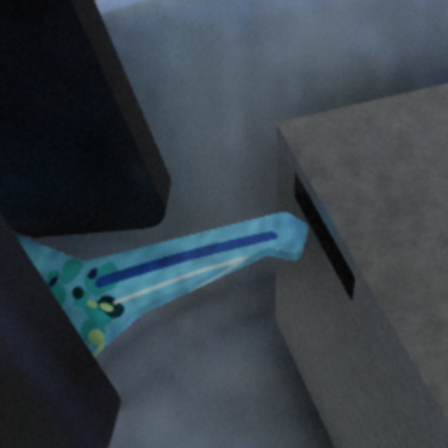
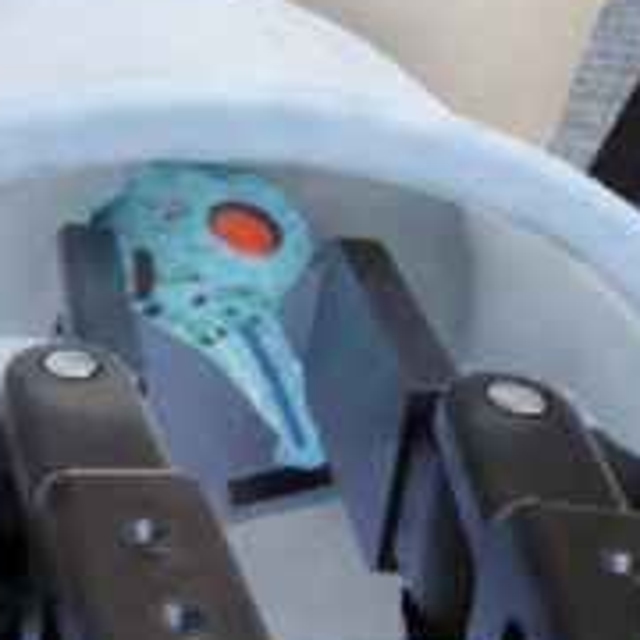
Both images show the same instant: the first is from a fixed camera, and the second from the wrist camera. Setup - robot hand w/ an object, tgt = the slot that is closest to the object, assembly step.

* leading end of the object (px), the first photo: [306, 225]
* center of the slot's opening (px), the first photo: [322, 233]
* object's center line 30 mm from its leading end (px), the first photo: [89, 295]
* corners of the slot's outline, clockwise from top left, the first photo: [294, 170], [355, 278], [352, 302], [293, 195]
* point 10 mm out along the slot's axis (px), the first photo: [252, 253]
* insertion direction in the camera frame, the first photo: [0.91, -0.27, 0.30]
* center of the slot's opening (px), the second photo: [303, 477]
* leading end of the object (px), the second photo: [317, 464]
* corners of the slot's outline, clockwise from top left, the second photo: [226, 481], [376, 444], [384, 472], [230, 509]
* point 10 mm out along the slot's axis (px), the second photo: [283, 424]
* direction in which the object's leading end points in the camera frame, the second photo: [0.46, 0.71, 0.53]
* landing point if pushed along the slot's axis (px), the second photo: [320, 471]
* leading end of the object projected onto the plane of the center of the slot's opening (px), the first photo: [315, 223]

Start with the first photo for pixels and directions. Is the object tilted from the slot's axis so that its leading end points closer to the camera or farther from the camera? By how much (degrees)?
farther, 7.3°

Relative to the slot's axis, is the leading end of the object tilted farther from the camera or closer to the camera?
farther

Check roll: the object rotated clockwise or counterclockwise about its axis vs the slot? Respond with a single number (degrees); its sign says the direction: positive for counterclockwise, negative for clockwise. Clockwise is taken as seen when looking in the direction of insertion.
-0.8

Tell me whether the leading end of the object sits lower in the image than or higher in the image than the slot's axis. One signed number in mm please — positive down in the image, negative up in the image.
-1.6

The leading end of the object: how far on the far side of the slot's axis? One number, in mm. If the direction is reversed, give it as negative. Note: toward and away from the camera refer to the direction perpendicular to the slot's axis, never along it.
1.7

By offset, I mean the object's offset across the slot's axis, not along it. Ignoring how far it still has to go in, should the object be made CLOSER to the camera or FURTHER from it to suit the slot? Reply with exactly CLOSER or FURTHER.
CLOSER

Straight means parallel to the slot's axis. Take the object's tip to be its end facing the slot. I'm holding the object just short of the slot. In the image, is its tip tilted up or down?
Up

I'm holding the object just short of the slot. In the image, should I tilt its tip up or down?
Down
